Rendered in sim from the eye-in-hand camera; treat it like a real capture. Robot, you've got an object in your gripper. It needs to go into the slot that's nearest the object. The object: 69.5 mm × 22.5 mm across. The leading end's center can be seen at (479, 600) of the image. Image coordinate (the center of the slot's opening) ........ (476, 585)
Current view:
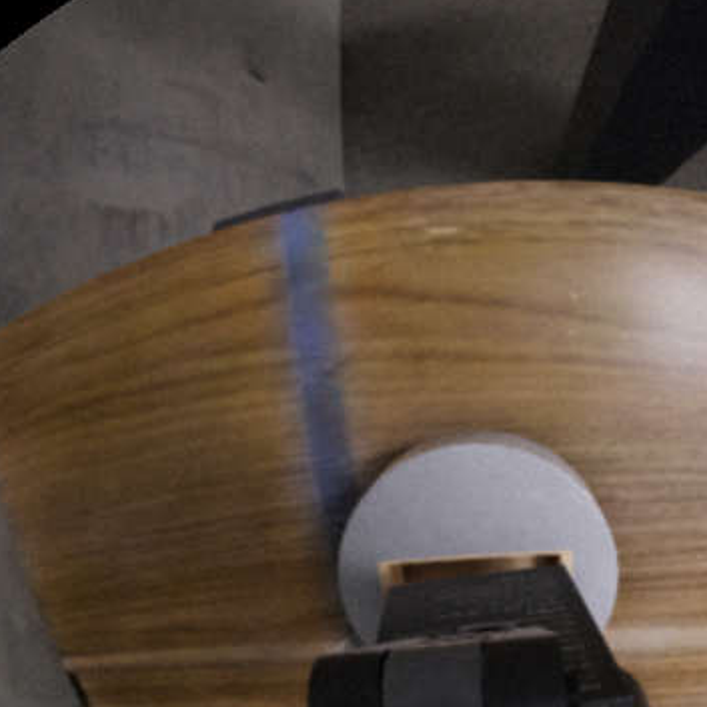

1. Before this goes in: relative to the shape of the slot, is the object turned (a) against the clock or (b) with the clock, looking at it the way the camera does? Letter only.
a
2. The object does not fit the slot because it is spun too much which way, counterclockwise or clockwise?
counterclockwise
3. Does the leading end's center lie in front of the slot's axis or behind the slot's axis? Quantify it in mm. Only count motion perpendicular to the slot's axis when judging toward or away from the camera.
0.3 mm in front
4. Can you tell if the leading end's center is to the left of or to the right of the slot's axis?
right
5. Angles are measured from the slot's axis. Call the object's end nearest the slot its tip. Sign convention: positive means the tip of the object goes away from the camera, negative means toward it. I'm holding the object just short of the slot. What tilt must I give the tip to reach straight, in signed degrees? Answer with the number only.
-3
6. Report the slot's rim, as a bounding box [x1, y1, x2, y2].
[388, 553, 561, 615]
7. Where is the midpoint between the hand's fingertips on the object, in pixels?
(496, 696)
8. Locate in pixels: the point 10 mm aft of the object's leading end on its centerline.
(480, 610)
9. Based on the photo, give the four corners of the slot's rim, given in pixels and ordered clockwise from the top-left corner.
(388, 564), (561, 553), (561, 606), (397, 615)
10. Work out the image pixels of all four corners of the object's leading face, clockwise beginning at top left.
(387, 586), (564, 563), (566, 614), (397, 636)
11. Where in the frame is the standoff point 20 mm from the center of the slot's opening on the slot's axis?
(474, 607)
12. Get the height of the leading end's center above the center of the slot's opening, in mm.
14.4
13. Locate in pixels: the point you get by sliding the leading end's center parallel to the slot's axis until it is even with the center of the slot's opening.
(480, 584)
